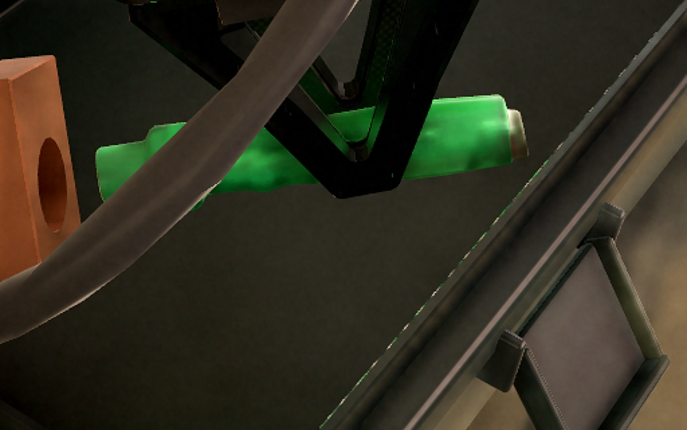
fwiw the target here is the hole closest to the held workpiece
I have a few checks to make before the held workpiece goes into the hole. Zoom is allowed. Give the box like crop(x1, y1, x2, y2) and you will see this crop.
crop(0, 0, 380, 380)
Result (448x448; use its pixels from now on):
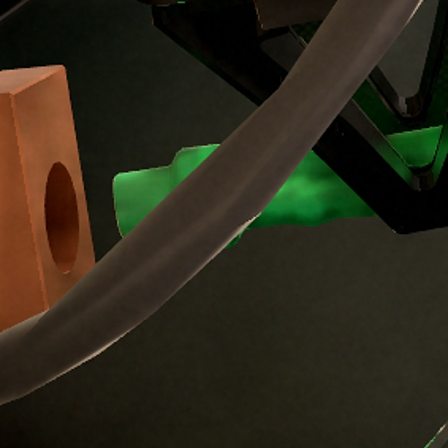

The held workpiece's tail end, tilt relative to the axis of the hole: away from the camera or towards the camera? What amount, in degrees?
9.7° away

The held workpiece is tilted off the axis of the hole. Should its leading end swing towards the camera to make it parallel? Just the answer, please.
No

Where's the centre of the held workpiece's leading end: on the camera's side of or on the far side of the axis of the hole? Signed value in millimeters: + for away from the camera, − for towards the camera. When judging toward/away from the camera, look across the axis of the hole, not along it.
-0.1

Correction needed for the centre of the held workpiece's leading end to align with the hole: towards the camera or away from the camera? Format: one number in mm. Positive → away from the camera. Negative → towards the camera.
0.1

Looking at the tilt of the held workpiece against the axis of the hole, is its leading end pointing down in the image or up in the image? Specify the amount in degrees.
2.4° down

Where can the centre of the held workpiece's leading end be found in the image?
(118, 207)

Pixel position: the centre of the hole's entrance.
(62, 217)

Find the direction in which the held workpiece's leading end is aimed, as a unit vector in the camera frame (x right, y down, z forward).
[-0.99, 0.13, -0.01]

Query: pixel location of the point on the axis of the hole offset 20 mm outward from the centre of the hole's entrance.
(167, 208)

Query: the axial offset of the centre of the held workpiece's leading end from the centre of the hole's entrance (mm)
10.8

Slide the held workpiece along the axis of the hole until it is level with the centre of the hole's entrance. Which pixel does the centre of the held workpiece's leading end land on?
(61, 212)
